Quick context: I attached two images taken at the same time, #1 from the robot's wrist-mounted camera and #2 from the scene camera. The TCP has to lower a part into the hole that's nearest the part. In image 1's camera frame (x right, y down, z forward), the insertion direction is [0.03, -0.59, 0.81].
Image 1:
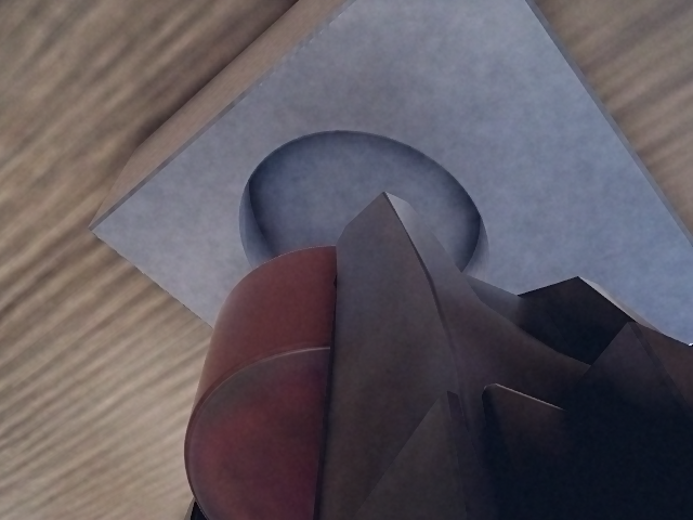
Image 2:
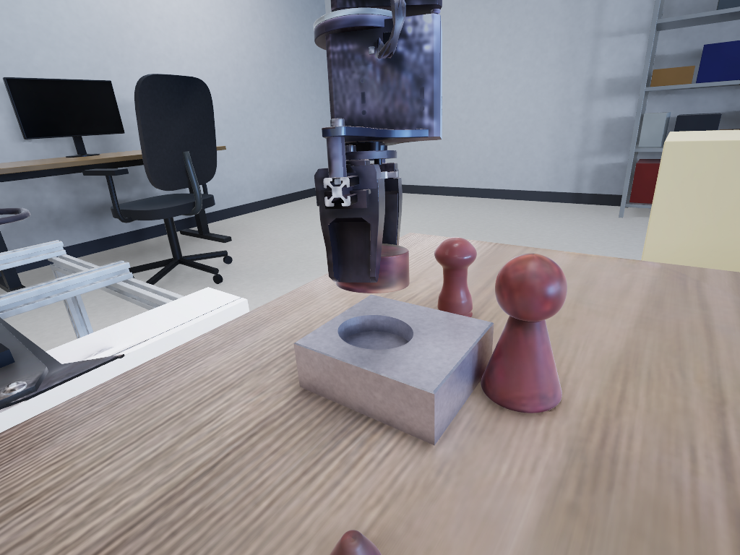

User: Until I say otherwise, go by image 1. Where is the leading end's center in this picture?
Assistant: (364, 376)
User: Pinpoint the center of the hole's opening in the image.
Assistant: (365, 249)
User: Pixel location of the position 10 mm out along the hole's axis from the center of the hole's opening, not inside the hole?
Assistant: (365, 289)
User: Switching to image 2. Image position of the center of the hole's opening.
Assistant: (374, 330)
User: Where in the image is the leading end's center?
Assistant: (371, 283)
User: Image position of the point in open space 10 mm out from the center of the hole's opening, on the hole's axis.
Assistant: (373, 314)
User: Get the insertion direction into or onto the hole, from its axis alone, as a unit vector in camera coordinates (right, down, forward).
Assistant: [0.06, 0.93, 0.36]
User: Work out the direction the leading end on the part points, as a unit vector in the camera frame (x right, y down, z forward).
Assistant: [0.03, 0.96, 0.27]
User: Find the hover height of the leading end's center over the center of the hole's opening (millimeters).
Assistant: 27.7 mm
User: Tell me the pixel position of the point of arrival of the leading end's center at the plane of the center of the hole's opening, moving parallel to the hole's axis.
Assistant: (374, 330)
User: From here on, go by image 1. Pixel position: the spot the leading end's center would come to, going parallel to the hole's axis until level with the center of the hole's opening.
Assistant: (365, 248)
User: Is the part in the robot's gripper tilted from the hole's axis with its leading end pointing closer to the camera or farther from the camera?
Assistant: Farther
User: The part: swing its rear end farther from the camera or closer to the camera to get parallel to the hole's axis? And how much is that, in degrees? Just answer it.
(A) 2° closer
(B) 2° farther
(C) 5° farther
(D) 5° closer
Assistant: C
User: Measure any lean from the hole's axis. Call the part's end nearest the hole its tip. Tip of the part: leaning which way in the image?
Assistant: Left
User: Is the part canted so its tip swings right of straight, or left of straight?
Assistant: Left
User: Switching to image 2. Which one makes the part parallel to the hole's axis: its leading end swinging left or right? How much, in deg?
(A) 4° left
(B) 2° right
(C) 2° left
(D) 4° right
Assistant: B
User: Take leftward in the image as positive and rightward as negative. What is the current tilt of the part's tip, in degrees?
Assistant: 2°
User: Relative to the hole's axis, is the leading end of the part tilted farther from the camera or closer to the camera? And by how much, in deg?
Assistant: Closer, 6°
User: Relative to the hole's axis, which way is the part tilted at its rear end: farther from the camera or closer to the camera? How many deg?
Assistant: Farther, 6°
